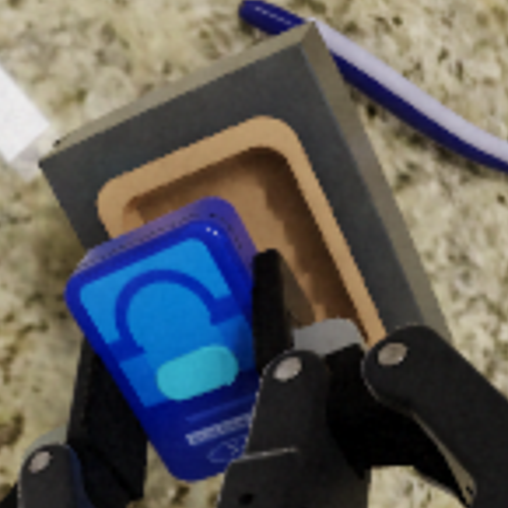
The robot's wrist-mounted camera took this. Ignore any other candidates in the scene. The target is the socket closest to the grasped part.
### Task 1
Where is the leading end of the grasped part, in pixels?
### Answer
(207, 325)
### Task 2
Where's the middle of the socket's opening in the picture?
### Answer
(248, 284)
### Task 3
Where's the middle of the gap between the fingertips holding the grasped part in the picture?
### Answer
(197, 315)
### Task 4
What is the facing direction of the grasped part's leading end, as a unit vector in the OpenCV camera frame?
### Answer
[0.19, -0.43, 0.88]
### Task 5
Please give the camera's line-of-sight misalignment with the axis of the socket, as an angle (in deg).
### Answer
27°
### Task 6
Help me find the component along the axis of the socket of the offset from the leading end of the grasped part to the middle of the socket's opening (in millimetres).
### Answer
16.6 mm
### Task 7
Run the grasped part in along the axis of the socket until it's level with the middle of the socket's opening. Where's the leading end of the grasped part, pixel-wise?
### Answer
(221, 294)
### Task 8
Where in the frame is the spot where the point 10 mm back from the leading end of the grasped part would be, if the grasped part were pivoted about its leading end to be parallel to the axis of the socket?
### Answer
(197, 347)
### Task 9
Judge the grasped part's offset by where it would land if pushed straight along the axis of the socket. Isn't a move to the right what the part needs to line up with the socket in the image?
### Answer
Yes
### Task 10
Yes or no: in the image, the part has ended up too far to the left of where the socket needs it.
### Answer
Yes
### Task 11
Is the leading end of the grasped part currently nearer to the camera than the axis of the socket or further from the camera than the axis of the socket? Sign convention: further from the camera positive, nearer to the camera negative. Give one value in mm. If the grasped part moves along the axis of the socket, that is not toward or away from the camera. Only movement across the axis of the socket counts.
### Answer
5.2
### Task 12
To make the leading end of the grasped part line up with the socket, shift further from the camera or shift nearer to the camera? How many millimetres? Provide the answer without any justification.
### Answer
nearer, 5.2 mm
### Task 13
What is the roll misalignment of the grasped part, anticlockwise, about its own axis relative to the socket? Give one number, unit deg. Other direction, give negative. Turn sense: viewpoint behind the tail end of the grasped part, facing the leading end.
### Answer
1
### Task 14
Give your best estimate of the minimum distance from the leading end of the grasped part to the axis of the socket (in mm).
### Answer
7.3 mm
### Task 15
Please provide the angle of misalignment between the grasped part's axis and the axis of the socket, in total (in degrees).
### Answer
3°
